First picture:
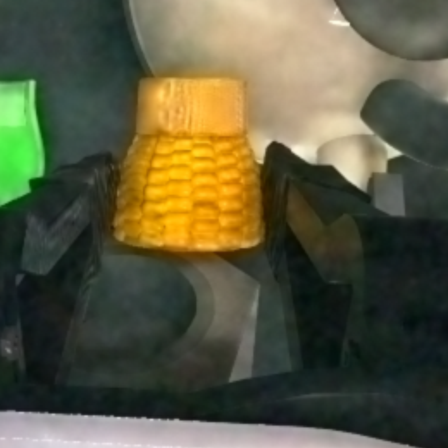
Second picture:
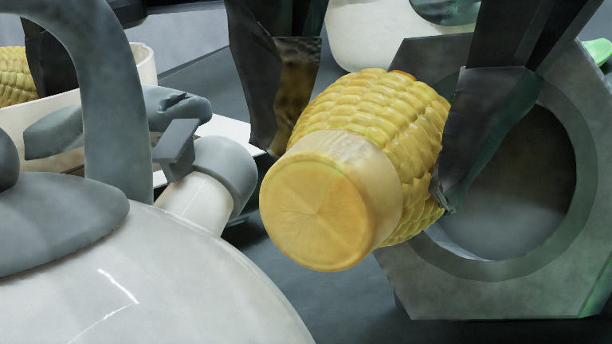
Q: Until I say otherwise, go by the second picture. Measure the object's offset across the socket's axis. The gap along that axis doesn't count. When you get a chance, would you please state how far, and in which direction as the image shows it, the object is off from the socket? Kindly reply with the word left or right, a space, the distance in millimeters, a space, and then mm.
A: left 17.8 mm

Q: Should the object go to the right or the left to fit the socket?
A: It should go to the right.

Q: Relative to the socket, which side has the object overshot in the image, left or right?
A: Left

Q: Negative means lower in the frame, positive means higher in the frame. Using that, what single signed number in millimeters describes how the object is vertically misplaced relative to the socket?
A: +4.6 mm

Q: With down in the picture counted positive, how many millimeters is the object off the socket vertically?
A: -4.6 mm

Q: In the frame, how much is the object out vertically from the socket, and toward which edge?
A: 4.6 mm, toward the top edge

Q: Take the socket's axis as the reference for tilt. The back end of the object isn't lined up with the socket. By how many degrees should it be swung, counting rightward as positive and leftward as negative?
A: +7.0°

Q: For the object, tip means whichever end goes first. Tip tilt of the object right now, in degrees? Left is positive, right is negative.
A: -7.0°

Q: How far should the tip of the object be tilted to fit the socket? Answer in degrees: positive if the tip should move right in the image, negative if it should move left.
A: -7.0°

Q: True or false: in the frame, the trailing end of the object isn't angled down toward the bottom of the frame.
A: False
